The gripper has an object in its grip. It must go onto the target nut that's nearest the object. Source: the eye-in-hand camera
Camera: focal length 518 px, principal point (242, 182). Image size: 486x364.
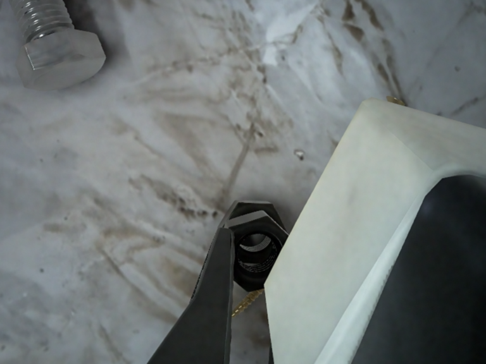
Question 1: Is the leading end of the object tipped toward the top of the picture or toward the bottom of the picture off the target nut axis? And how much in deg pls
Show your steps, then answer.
Leading end at (252, 245)
10 mm back along its center line: (257, 253)
If it were straight, that would be at (257, 251)
The difference has a component of 2.4 px toward the bottom of the picture
At about 3.33 px/mm, that's 2.4 / 3.33 = 0.7 mm
Its tail end leans asin(0.7 / 10) = 4° that way, so its leading end points toward the top of the picture
So: 4° up
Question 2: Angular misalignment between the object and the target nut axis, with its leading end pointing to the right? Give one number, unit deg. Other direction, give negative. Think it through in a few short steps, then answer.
Leading end at (252, 245)
10 mm back along its center line: (257, 253)
If it were straight, that would be at (257, 251)
The difference has a component of 0.3 px to the left
At about 3.32 px/mm, that's 0.3 / 3.32 = 0.1 mm
Its tail end leans asin(0.1 / 10) = 1° that way, so its leading end points to the right
So: 1
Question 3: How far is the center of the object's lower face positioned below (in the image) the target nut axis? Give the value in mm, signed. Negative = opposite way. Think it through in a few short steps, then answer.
Leading end at (252, 245), target nut at (254, 233)
Gap along the axis ≈ 10.8 mm
Pushed straight on, it lands at (248, 240)
Its miss has a component of 6.6 px toward the bottom of the picture
Scale that way ≈ 2.94 px/mm
Offset = 6.6 / 2.94 = 2.2 mm
So: 2.2
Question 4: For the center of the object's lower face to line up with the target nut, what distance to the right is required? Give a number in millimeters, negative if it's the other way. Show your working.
Leading end at (252, 245), target nut at (254, 233)
Gap along the axis ≈ 10.8 mm
Pushed straight on, it lands at (248, 240)
Its miss has a component of 6.1 px to the left
Scale that way ≈ 2.93 px/mm
Offset = 6.1 / 2.93 = 2.1 mm
So: 2.1
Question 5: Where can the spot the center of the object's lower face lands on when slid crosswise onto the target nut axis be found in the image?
(259, 238)
